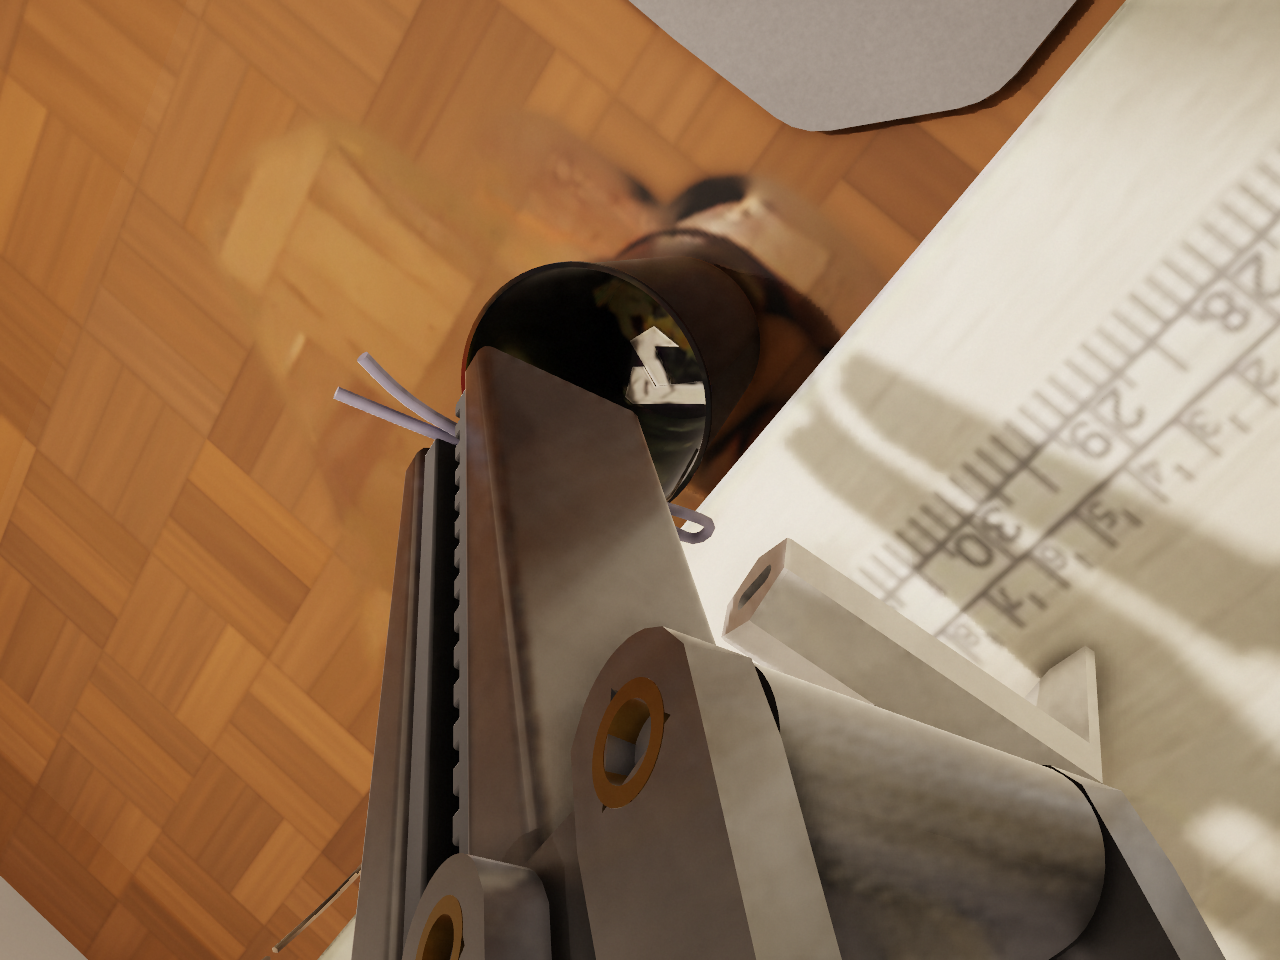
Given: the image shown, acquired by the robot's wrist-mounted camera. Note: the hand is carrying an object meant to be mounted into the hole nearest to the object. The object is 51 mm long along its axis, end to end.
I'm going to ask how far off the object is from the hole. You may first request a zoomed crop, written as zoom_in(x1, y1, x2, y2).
zoom_in(650, 480, 830, 660)
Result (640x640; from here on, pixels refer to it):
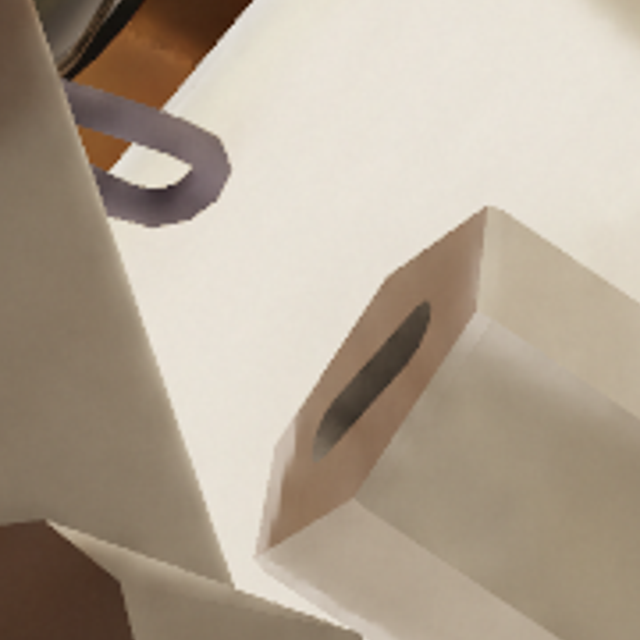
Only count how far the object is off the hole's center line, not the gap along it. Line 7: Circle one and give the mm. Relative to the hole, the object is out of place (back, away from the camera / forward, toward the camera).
Back, away from the camera, 1.0 mm
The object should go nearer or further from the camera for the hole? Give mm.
Nearer, 1.0 mm.
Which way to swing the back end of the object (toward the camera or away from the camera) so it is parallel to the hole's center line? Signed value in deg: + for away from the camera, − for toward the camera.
18
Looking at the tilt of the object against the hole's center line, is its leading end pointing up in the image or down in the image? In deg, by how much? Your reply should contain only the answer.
up, 11°
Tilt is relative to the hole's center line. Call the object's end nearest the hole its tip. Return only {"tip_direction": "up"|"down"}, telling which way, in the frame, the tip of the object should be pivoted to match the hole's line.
{"tip_direction": "down"}
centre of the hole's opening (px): x=370, y=381
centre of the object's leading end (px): x=218, y=195
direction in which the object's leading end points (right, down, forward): [0.85, 0.35, 0.40]
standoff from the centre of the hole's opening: 8.5 mm
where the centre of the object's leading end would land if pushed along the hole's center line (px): x=403, y=320
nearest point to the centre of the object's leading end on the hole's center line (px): x=183, y=254
